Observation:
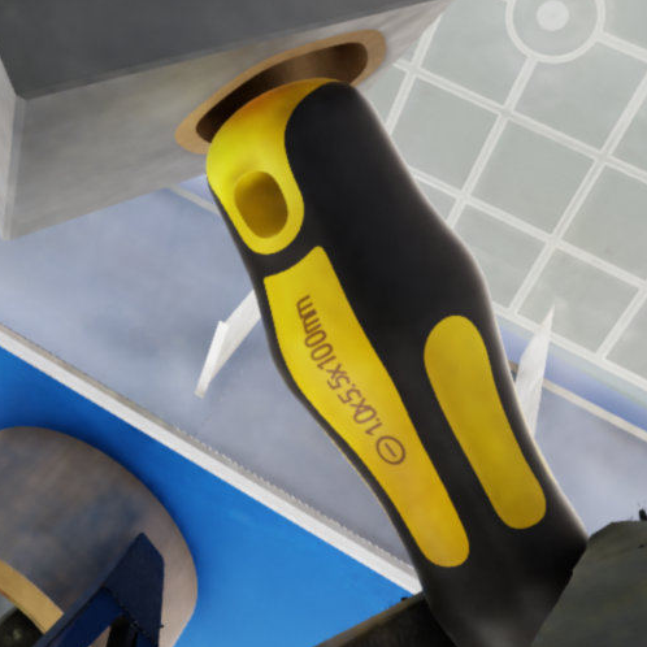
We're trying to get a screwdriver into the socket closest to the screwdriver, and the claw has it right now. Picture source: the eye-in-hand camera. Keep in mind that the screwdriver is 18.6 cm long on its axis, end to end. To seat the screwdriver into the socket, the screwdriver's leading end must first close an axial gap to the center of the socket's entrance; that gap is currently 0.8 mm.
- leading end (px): (268, 99)
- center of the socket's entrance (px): (284, 96)
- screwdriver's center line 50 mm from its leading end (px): (451, 459)
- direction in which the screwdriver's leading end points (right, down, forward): [-0.45, -0.87, 0.19]
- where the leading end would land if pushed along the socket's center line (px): (266, 94)
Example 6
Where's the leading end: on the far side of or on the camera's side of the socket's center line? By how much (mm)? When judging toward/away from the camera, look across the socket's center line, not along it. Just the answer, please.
camera's side, 4.7 mm
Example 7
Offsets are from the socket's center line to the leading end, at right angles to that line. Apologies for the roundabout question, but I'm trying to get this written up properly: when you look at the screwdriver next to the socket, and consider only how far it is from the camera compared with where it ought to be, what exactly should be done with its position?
Move it farther from the camera
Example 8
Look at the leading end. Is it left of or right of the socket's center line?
left
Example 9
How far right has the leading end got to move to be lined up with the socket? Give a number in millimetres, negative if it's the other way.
2.2
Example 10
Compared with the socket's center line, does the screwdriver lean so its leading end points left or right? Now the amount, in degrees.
0°
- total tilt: 0°
